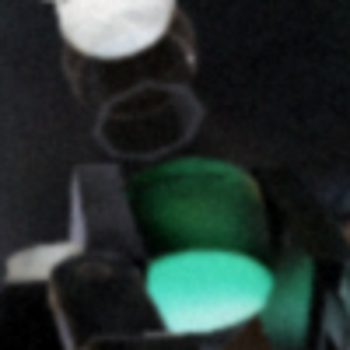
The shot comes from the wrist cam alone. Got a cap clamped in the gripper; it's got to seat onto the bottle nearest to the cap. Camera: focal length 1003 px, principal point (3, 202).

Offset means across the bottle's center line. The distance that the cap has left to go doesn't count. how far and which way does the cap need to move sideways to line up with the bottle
2 mm left

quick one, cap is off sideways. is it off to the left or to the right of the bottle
to the right

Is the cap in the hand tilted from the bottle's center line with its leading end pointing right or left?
Right

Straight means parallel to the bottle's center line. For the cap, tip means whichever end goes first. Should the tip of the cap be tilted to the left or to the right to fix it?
The tip should be tilted to the left.
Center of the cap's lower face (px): (184, 206)
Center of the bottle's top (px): (147, 122)
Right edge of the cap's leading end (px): (259, 192)
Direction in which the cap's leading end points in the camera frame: [0.00, -0.78, 0.62]
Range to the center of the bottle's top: 18.5 cm
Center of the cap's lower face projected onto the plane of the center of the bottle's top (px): (158, 120)
